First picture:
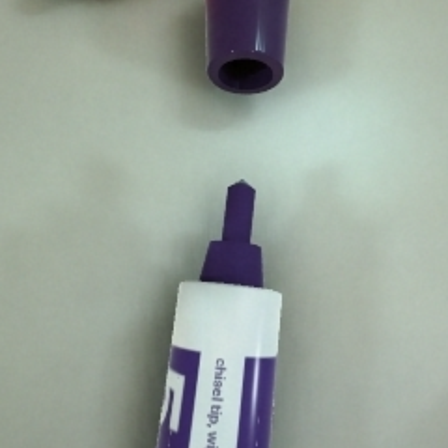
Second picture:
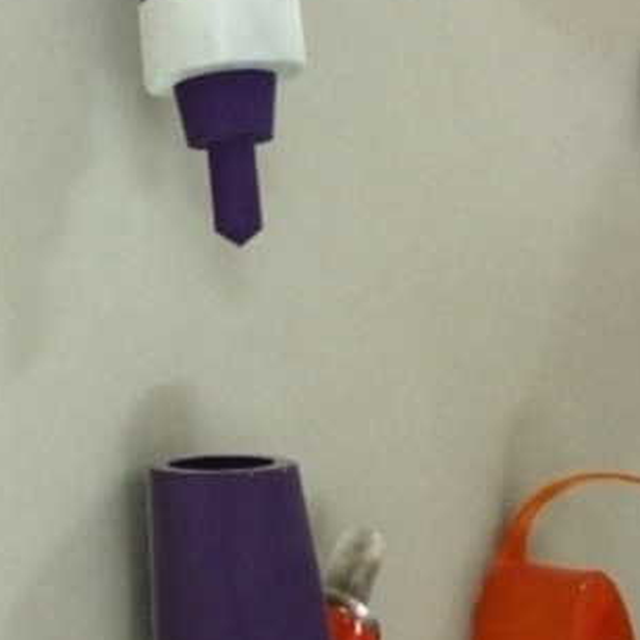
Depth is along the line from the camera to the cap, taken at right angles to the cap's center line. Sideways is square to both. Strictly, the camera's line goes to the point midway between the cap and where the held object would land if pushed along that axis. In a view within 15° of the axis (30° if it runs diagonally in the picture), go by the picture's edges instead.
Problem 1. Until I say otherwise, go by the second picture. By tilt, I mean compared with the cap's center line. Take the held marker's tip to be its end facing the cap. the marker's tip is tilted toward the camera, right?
yes
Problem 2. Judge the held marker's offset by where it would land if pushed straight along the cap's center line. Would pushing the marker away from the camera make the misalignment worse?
No
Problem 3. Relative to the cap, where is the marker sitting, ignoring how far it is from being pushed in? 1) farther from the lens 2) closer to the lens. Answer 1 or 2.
2
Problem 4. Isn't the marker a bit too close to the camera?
Yes
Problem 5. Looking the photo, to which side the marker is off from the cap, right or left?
Right
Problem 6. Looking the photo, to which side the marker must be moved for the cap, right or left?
Left
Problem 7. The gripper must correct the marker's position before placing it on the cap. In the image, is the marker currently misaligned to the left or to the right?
To the right
